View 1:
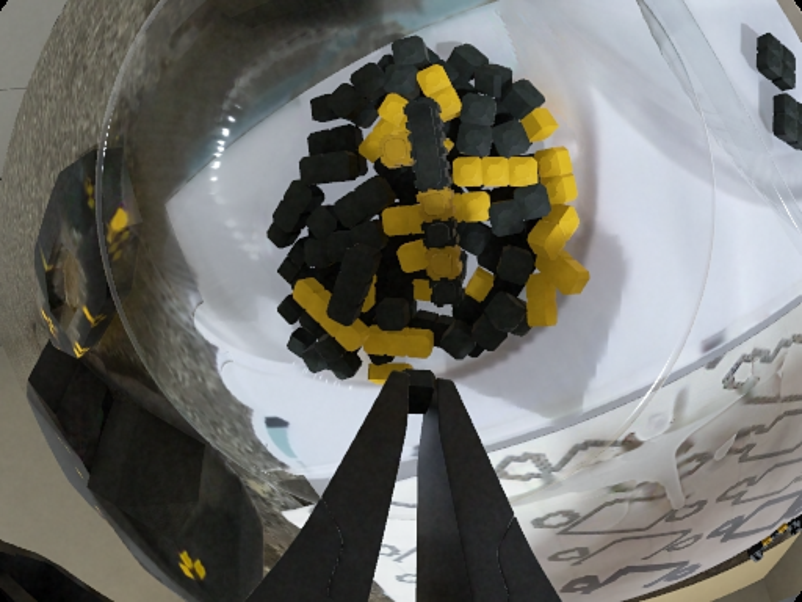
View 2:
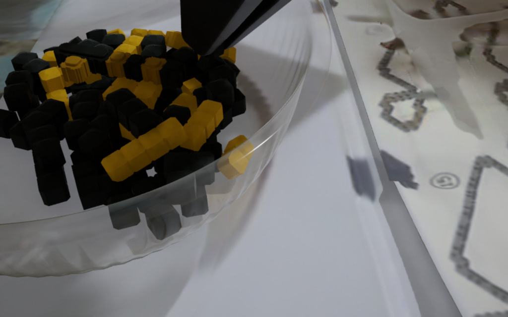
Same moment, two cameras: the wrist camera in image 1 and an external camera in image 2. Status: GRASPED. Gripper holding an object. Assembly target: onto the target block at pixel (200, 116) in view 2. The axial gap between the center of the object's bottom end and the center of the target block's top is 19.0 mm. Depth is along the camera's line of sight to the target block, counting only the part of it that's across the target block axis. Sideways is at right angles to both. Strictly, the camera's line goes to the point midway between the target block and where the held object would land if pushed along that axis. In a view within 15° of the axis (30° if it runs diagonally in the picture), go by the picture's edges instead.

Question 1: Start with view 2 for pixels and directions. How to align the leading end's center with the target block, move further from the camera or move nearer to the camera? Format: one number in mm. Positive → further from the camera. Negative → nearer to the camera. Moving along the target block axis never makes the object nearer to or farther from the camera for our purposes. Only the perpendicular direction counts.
-9.7
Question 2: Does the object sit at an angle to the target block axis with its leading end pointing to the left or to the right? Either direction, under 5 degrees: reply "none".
left
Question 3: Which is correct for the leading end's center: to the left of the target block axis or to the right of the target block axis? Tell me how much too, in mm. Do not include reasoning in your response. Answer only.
right, 5.1 mm
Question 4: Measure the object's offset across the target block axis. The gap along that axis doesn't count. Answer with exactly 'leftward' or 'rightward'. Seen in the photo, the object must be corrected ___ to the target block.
leftward
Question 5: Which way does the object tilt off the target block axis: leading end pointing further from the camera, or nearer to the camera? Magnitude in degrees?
nearer, 10 degrees
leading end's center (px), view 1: (416, 383)
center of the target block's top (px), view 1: (394, 347)
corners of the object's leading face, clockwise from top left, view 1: (400, 368), (435, 370), (431, 397), (397, 395)
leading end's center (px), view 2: (208, 52)
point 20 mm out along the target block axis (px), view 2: (194, 67)
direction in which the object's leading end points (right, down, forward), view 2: [-0.14, 0.85, 0.51]
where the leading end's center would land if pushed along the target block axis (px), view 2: (213, 98)
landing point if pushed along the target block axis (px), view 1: (430, 347)
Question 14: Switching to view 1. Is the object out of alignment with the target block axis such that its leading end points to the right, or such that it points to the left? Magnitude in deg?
left, 15 degrees
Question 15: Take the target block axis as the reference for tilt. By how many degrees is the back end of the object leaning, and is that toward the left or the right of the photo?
15°, toward the right.
